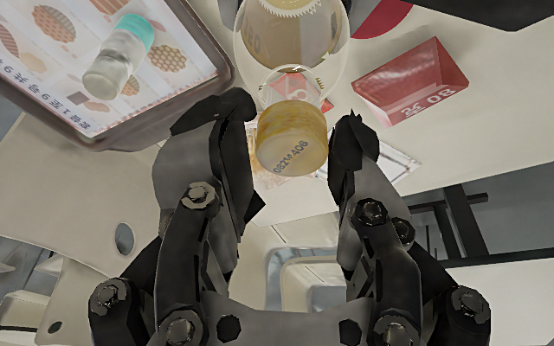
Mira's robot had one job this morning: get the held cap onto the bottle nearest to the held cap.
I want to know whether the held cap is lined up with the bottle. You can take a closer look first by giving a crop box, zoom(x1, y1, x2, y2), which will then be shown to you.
zoom(240, 50, 370, 180)
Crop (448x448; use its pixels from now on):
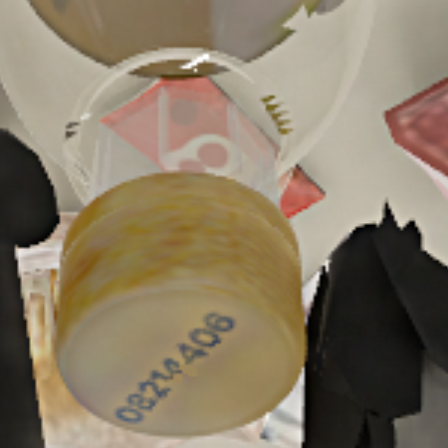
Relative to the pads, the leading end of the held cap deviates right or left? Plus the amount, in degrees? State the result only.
left, 0.5°
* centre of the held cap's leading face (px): [179, 262]
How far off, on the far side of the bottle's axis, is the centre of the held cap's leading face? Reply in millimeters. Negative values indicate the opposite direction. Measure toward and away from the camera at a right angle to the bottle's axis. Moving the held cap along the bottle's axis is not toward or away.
3.3
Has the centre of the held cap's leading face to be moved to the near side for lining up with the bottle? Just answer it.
yes
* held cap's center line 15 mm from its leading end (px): [179, 355]
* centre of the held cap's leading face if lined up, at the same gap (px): [181, 241]
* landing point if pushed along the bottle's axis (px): [179, 256]
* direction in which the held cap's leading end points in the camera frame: [0.03, -0.80, 0.60]
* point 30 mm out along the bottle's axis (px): [182, 430]
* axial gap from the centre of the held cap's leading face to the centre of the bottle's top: 1.2 mm
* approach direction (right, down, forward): [0.03, -0.78, 0.62]
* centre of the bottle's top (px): [181, 235]
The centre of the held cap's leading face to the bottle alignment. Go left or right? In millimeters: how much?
right, 0.3 mm
